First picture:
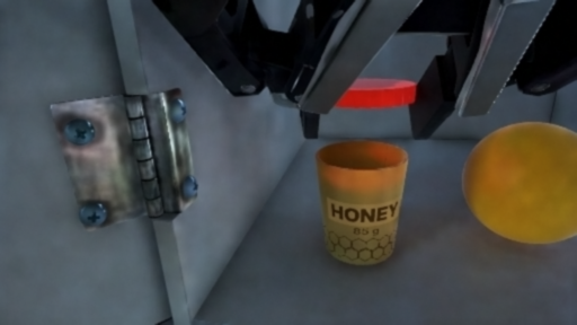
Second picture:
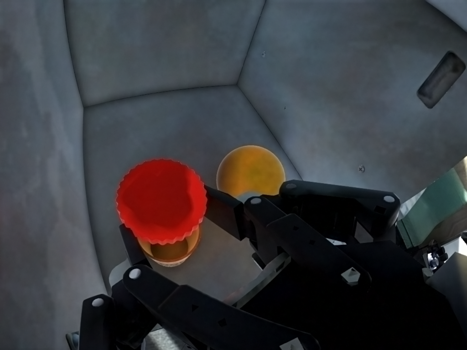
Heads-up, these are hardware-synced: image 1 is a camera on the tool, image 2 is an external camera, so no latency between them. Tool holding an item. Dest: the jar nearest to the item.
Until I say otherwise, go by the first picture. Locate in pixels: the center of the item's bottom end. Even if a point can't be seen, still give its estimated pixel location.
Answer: (361, 99)

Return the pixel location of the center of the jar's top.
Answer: (360, 153)

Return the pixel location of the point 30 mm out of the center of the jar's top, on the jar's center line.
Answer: (362, 92)

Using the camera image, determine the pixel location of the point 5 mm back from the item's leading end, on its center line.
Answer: (362, 89)

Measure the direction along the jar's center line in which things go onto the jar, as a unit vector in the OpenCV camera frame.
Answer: [0.05, 0.94, 0.34]

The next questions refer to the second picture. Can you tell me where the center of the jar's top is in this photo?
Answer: (167, 228)

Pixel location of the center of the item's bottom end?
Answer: (161, 201)

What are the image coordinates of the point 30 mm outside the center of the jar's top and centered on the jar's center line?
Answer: (165, 210)

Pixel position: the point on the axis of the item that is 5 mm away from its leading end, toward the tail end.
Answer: (161, 197)

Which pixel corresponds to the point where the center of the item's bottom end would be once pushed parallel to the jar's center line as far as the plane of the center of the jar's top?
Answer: (163, 218)

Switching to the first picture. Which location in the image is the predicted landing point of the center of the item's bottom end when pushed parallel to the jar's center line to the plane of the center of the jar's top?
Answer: (360, 148)

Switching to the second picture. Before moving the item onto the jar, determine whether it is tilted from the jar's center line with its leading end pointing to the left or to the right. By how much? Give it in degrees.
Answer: 0.6 degrees left

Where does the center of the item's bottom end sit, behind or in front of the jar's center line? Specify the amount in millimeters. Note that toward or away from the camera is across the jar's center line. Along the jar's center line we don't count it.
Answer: 7.4 mm behind

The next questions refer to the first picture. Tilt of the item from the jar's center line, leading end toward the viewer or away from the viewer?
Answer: toward

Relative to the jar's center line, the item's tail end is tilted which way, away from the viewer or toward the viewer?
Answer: away
